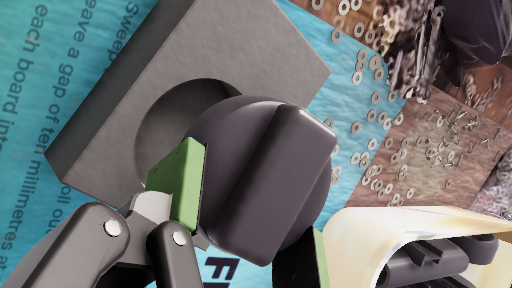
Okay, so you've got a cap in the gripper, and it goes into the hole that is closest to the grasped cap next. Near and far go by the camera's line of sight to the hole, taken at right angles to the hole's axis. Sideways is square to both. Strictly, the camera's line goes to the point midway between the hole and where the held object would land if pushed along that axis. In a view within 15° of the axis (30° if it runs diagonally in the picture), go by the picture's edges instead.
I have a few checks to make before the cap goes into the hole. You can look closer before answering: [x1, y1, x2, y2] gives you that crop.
[50, 10, 320, 280]
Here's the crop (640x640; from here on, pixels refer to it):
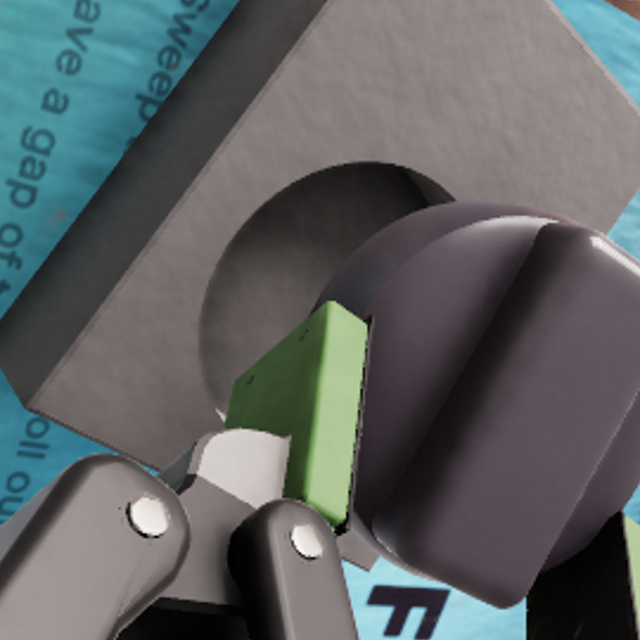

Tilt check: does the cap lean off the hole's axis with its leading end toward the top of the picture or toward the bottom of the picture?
down

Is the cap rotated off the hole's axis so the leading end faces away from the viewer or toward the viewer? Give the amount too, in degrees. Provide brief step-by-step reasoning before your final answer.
If it were straight, the cap would be seen about 42° from end-on
It's seen about 28° from end-on
Its tail end leans 42 - 28 = 14° toward the viewer, so its leading end points away from the viewer
Answer: away, 14°

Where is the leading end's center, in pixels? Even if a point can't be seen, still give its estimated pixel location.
(468, 382)

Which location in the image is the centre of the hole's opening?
(353, 319)

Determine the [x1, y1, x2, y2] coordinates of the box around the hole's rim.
[198, 162, 485, 464]

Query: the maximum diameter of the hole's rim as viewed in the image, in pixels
322 px

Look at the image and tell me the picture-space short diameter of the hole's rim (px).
263 px

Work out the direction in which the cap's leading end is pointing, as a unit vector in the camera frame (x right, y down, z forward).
[-0.45, -0.15, 0.88]

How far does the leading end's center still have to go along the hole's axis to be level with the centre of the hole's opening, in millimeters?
37.4 mm

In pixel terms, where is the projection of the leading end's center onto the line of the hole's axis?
(457, 394)

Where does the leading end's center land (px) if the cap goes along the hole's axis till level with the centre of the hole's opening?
(363, 309)

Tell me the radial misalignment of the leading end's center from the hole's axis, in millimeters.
2.7 mm

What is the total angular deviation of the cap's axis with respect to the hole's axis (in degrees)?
15°
